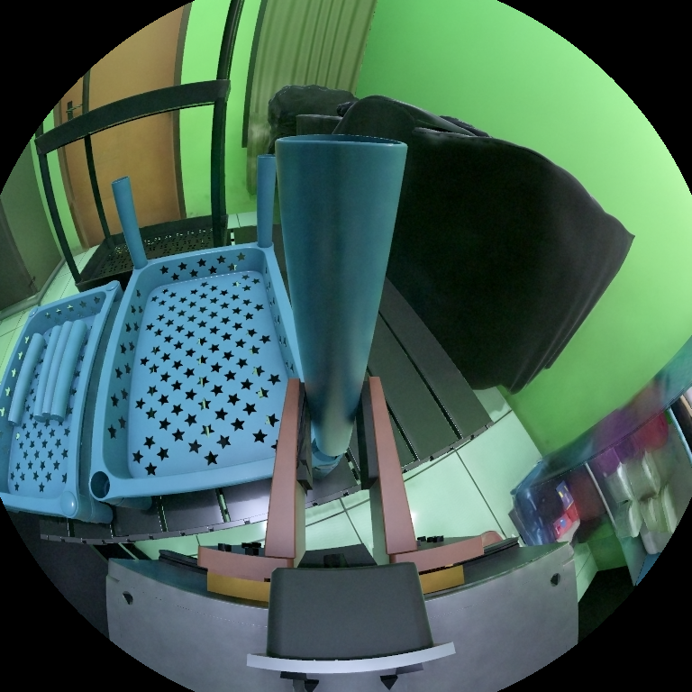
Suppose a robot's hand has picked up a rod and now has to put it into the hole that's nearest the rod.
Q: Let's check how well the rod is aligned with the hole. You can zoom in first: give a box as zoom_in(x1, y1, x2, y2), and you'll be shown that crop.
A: zoom_in(250, 370, 390, 510)
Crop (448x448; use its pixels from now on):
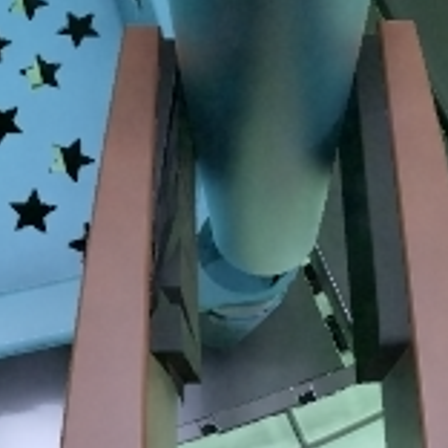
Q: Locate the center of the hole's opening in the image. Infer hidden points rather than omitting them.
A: (245, 247)
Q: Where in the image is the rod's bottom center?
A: (265, 228)
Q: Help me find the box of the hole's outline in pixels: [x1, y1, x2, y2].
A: [197, 202, 292, 292]
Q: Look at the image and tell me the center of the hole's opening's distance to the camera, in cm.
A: 17.1 cm
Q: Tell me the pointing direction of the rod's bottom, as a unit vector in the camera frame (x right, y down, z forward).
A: [-0.05, 0.65, 0.76]
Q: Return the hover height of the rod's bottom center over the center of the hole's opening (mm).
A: 28.8 mm
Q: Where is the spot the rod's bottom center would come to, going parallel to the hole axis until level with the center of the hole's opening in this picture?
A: (246, 274)
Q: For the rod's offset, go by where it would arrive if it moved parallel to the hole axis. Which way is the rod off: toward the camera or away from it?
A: Toward the camera, 5.4 mm.
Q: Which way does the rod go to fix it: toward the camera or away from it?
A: Away from the camera, 5.4 mm.
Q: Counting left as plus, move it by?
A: 2.2 mm
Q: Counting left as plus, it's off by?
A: -2.2 mm
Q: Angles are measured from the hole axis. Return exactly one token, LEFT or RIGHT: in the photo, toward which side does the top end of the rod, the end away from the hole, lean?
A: LEFT
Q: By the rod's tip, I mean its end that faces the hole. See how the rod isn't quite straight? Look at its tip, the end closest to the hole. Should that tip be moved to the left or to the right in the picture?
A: Left
